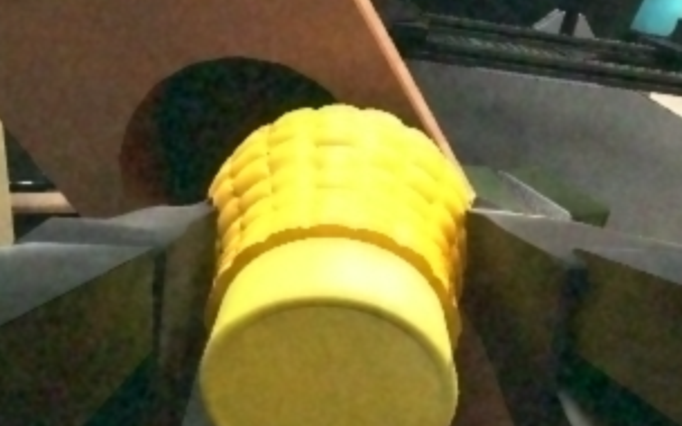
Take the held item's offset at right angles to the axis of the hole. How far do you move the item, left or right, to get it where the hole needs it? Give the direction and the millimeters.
16 mm left
